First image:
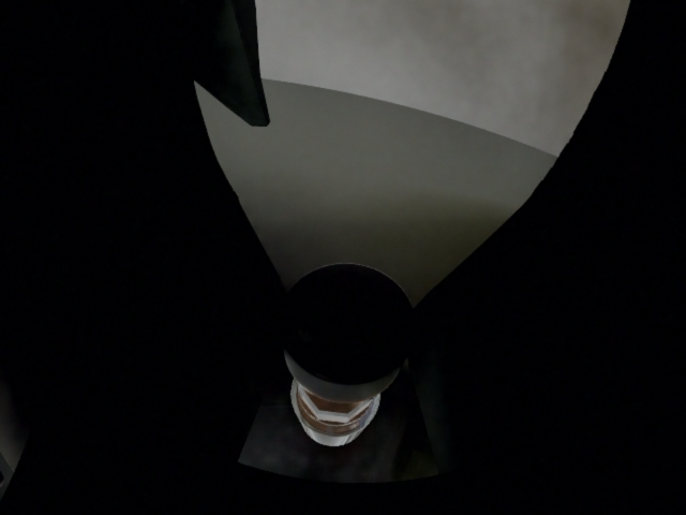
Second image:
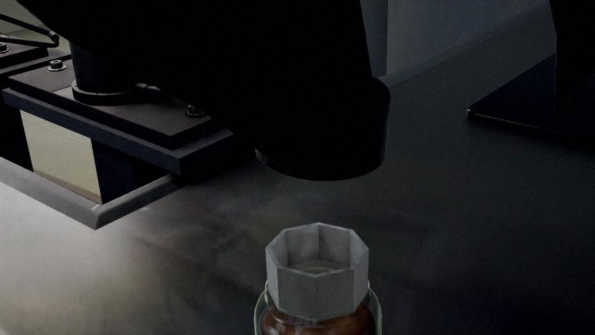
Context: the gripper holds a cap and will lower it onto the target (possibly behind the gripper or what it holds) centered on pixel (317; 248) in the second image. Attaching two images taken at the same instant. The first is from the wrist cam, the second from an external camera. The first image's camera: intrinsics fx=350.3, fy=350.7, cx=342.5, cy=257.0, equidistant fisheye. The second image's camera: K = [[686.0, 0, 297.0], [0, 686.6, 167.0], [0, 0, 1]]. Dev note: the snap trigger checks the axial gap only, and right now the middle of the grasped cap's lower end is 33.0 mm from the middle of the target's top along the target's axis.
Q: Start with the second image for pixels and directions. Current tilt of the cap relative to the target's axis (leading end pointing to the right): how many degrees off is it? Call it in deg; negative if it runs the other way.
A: -3

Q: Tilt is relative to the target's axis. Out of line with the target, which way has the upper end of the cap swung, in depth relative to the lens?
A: Toward the lens

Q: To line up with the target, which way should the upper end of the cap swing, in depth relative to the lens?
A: Away from the lens

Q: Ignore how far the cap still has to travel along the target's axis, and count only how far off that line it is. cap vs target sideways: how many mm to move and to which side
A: 1.6 mm, left

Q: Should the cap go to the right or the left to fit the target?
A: It should go to the left.

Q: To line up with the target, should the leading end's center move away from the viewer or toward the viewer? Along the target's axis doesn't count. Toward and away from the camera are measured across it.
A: Away

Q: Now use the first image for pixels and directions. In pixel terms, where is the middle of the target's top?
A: (337, 379)

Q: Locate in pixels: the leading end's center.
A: (344, 345)

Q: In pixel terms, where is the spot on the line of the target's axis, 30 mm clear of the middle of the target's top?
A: (341, 355)

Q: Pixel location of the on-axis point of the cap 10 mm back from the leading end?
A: (346, 331)

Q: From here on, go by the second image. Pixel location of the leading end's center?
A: (320, 150)

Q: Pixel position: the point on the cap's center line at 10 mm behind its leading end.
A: (322, 117)

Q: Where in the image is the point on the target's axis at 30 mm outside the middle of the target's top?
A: (315, 158)

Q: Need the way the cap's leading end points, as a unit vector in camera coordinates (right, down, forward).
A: [-0.03, 0.89, 0.46]

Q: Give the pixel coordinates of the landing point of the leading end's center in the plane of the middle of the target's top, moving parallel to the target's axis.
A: (322, 250)

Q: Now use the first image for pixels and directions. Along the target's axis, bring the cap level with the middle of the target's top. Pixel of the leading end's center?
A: (339, 374)
